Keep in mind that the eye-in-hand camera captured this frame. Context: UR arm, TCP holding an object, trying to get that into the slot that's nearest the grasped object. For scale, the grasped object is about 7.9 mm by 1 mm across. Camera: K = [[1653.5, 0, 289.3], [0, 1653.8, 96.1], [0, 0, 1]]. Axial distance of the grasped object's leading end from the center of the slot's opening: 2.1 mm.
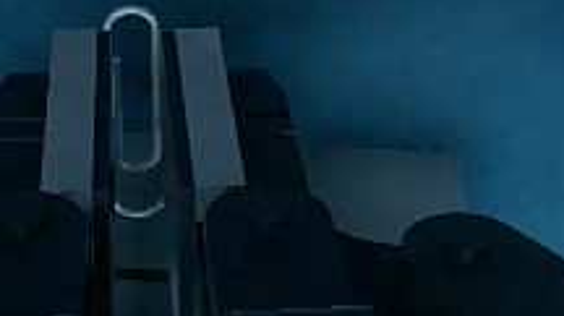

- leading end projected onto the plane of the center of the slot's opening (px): (138, 229)
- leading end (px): (138, 216)

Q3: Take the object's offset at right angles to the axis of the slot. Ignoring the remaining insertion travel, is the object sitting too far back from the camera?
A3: Yes.
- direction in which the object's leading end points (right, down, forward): [-0.03, 0.89, 0.46]
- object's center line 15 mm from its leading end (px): (136, 109)

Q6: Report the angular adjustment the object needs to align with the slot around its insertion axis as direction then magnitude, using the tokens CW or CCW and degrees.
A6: CW 8

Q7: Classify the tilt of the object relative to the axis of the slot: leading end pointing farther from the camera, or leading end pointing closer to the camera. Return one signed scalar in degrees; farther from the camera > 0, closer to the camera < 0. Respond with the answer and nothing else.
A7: -12

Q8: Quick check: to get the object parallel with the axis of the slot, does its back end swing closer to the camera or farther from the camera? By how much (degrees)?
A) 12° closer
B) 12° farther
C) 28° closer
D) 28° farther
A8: A
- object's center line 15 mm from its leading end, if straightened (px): (140, 124)
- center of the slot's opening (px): (139, 274)

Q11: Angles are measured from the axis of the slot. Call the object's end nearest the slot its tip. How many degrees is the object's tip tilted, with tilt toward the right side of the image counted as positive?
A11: 2°
